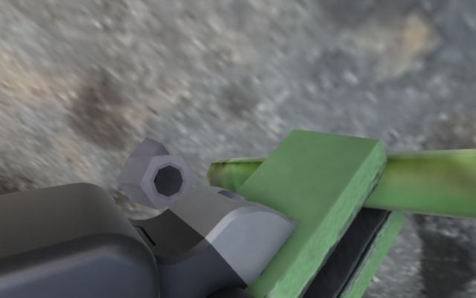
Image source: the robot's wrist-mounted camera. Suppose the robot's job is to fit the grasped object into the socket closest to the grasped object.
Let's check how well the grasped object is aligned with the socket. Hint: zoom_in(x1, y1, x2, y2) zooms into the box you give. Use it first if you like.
zoom_in(100, 100, 250, 250)
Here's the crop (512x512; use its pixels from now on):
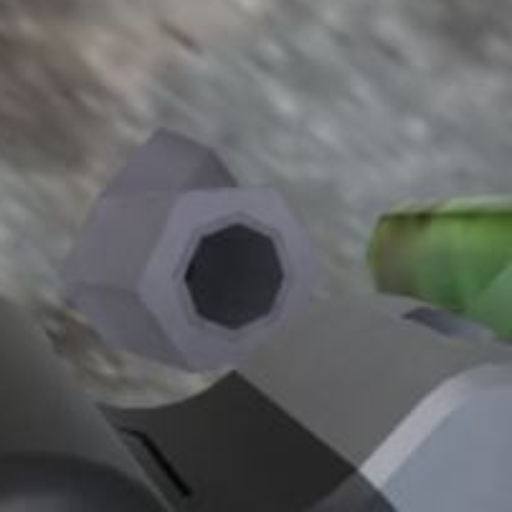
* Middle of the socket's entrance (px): (236, 276)
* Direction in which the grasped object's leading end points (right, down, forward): [-0.69, 0.05, 0.72]
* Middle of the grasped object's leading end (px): (403, 256)
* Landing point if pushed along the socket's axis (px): (262, 249)
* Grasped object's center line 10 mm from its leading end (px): (463, 258)
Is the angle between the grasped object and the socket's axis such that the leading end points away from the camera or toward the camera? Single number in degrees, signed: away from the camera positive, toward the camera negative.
-4
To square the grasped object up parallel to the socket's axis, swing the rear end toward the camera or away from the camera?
Toward
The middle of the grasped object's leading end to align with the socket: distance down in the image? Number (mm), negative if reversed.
+4
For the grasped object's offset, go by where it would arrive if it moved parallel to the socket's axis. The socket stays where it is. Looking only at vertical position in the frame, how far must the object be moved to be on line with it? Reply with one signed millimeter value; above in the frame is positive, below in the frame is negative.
-4 mm
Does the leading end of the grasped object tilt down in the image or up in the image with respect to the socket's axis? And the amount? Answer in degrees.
1° down
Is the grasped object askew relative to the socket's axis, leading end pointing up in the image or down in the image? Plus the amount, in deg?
1° down
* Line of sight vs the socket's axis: 25°
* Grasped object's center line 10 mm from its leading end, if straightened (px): (457, 259)
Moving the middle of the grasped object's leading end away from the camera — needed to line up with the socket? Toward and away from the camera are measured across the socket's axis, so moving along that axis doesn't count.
No
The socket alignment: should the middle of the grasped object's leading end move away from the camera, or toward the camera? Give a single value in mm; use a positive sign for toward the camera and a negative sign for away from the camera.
+4
